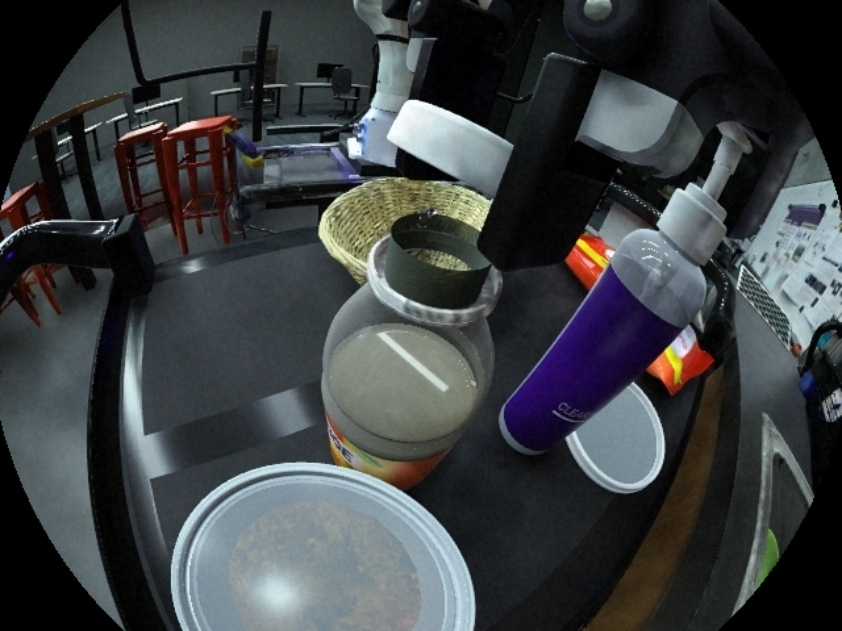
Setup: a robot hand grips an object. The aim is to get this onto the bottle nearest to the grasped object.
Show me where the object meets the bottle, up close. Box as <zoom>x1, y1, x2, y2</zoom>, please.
<zoom>300, 70, 640, 410</zoom>
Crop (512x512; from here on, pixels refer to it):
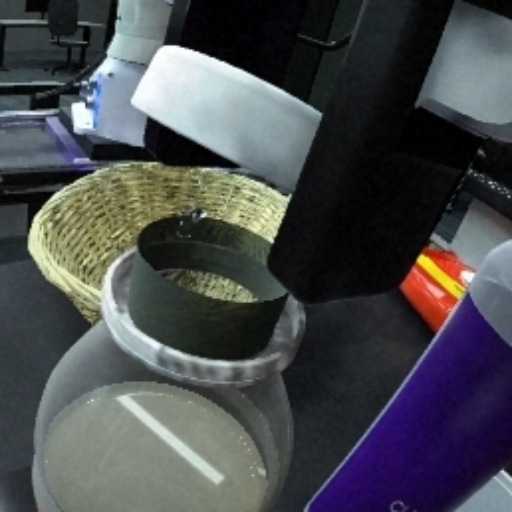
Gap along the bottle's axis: 24.3 mm
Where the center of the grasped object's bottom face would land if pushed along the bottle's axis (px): (205, 291)
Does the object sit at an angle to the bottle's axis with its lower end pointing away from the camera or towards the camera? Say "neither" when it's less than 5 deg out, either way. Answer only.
Towards
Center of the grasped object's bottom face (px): (245, 155)
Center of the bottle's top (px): (210, 291)
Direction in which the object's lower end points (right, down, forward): [-0.43, 0.73, 0.53]
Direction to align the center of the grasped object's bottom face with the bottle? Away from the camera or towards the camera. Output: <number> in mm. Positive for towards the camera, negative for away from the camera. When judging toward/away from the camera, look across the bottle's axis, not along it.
-0.4
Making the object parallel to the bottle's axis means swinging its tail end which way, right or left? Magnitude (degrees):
12 deg left
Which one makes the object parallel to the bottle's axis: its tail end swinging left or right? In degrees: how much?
12 deg left
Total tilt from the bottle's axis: 16 deg
